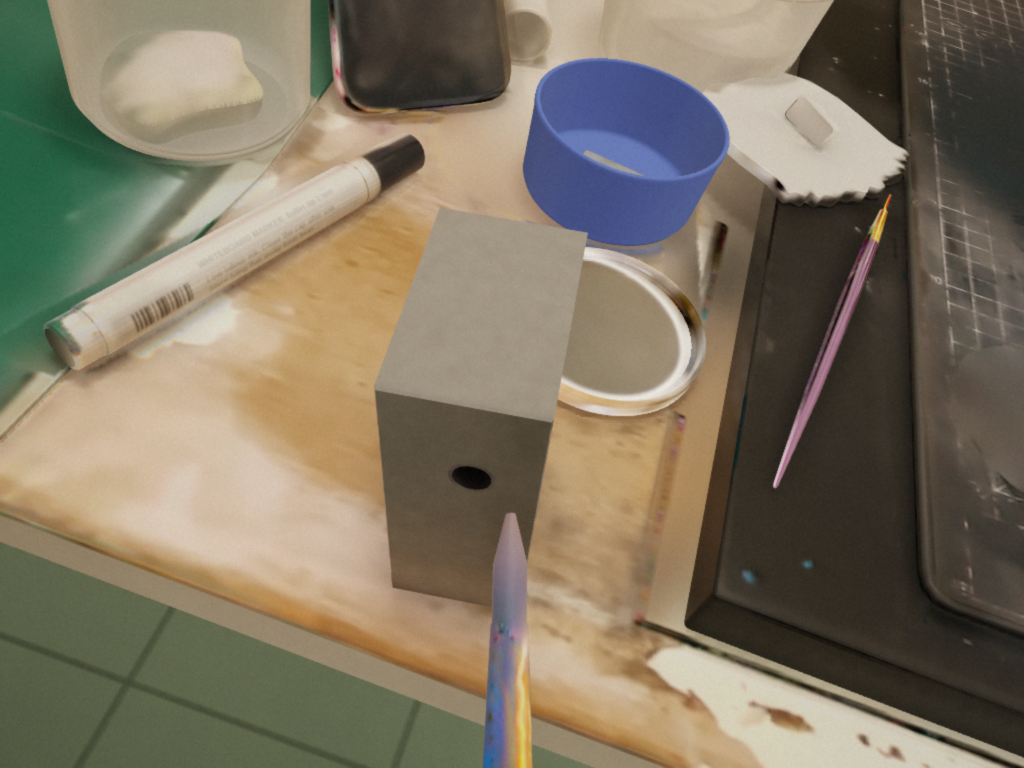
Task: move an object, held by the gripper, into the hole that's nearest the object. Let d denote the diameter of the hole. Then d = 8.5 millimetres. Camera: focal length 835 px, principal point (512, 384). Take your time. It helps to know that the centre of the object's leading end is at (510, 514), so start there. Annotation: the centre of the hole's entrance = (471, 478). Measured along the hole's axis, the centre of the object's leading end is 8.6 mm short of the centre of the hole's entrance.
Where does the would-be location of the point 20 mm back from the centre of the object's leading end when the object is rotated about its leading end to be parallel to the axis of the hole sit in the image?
(491, 605)

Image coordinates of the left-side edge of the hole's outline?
(451, 473)

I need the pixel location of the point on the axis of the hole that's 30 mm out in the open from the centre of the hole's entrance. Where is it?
(439, 609)

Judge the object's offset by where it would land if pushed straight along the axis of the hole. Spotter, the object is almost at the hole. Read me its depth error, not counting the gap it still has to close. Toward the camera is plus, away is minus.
+4 mm

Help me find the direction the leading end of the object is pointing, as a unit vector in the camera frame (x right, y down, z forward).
[0.01, -0.90, 0.43]

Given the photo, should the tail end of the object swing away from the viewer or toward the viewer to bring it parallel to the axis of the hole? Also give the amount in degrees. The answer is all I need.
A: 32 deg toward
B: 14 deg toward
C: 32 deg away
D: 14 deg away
B

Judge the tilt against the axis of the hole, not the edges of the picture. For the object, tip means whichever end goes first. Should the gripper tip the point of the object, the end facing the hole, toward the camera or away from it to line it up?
Away from it

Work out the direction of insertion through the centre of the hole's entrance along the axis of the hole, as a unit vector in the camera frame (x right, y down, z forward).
[0.17, -0.75, 0.64]

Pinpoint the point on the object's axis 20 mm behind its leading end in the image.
(509, 616)

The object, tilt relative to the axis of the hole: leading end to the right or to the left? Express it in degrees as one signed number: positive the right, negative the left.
-11
